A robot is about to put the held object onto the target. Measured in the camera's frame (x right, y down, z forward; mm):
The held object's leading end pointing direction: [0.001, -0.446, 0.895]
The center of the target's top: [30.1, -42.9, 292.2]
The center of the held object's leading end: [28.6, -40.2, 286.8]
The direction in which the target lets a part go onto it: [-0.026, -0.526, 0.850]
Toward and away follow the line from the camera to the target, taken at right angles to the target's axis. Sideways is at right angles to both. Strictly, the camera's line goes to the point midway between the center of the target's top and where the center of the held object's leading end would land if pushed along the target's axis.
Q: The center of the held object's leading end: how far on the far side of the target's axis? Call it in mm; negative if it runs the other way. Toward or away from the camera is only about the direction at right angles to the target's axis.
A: -1
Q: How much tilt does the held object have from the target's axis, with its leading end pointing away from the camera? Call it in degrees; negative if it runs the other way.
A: 5
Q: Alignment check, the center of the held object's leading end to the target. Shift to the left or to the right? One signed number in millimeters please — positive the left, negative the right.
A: -1
